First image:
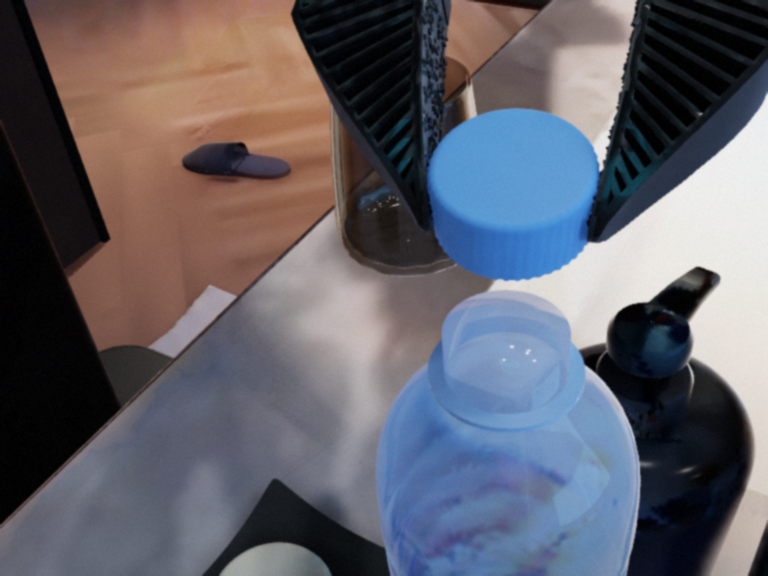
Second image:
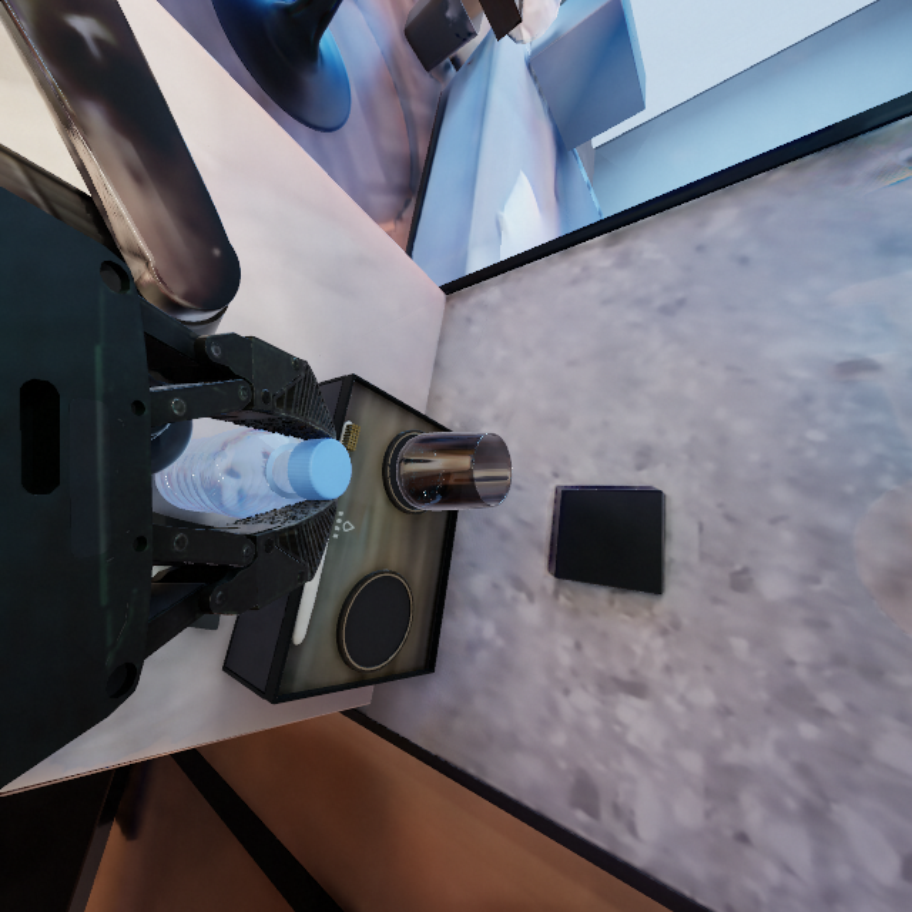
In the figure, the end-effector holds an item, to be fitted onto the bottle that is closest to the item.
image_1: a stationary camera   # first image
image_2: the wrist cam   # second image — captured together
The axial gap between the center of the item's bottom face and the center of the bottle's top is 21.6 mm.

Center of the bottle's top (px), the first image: (505, 331)
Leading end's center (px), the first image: (513, 216)
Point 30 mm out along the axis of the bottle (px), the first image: (506, 205)
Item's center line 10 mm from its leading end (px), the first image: (512, 180)
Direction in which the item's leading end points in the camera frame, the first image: [0.14, 0.58, 0.80]
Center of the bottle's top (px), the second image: (303, 470)
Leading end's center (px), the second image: (311, 469)
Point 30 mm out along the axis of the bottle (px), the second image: (336, 469)
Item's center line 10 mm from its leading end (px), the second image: (326, 469)
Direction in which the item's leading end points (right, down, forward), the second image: [-0.92, 0.05, 0.39]
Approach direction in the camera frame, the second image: [-0.79, 0.05, 0.61]
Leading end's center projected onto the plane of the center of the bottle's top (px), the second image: (288, 470)
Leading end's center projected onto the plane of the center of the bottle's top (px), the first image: (512, 302)
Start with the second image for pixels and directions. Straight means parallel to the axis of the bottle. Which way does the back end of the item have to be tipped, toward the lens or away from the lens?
Toward the lens
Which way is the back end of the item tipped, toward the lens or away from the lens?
Away from the lens
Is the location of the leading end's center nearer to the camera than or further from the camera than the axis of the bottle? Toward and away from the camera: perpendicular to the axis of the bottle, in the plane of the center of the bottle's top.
Nearer
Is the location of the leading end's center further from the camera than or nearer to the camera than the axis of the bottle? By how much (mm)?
8.8 mm nearer
